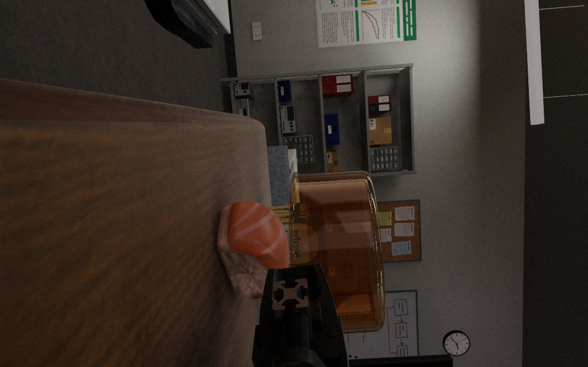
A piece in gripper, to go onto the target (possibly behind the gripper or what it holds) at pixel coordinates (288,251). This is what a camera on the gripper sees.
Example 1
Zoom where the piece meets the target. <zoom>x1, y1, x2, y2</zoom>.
<zoom>230, 97, 500, 367</zoom>
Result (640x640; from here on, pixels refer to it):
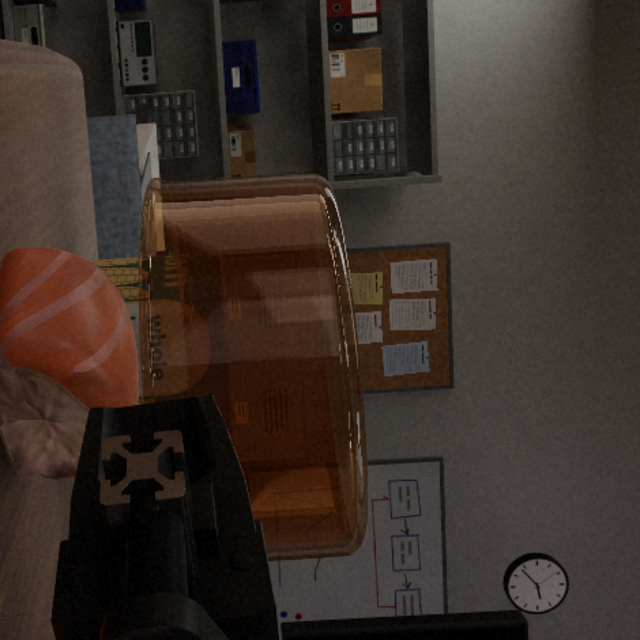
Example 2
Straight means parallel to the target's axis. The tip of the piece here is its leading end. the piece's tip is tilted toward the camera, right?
no
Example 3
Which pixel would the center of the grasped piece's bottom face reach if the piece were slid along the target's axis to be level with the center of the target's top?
[138, 369]
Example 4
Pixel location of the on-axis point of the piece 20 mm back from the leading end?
[258, 361]
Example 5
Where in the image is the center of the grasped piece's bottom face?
[168, 367]
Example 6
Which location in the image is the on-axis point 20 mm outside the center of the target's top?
[228, 361]
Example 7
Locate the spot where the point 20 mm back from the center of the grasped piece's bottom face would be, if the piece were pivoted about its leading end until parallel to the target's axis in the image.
[258, 361]
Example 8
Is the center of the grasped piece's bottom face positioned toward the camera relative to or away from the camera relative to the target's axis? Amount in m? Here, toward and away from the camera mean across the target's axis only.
Can't tell exactly from this view: somewhere between 0.015 m toward and 0.005 m away. I'd look again from closer, or from another side.
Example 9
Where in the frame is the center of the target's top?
[137, 367]
